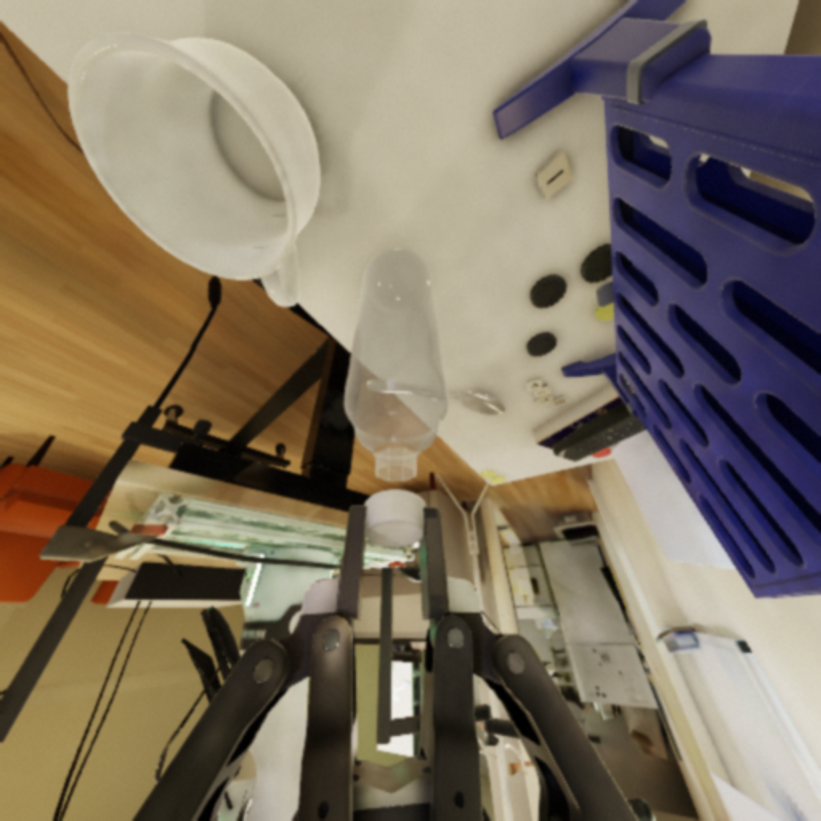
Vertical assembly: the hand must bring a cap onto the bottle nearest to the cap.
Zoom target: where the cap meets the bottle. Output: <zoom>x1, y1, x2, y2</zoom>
<zoom>320, 420, 490, 590</zoom>
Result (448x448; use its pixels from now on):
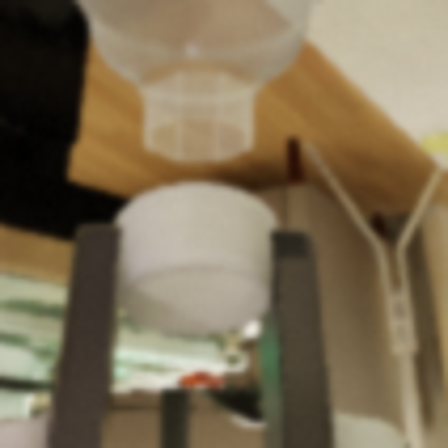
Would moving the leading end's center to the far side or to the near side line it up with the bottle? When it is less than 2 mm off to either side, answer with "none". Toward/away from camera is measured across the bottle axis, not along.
Far side
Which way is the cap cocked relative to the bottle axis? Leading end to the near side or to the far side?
Far side
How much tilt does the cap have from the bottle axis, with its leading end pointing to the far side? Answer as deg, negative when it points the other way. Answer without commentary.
+13
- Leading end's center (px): (196, 228)
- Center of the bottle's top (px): (198, 140)
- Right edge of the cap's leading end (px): (275, 228)
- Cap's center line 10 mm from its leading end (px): (195, 284)
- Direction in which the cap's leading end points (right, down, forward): [-0.03, -0.64, 0.76]
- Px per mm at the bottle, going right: 5.1
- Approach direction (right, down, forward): [-0.02, -0.80, 0.60]
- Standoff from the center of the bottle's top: 18.6 mm
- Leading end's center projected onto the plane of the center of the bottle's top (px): (198, 130)
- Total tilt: 13°
